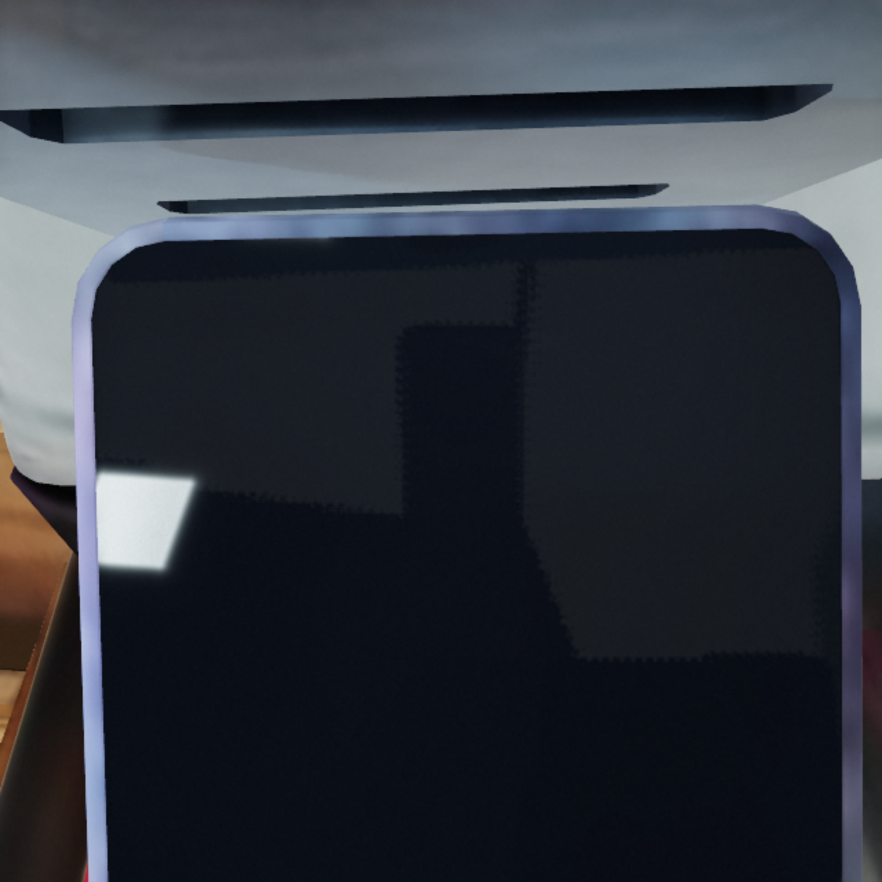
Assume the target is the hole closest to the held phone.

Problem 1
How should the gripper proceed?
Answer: Tilt the held phone's rear end 4° away from the camera, pivoting on its leading end. Roll it 3° clockwise, as seen from its rear end. Move the held phone 0.0039 m left. Then guide it straight in.
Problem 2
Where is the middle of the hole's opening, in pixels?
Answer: x=418, y=115
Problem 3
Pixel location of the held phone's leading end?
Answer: x=461, y=218
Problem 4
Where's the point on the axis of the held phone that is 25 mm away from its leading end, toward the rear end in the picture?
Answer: x=465, y=465
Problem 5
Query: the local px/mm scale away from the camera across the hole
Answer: 2.4
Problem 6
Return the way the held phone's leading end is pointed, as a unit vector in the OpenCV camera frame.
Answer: [-0.02, -1.00, -0.03]
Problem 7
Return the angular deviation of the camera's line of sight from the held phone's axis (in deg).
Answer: 79
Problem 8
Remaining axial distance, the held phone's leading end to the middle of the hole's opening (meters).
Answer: 0.0102 m
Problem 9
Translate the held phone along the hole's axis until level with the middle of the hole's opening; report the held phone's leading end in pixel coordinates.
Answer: x=457, y=113
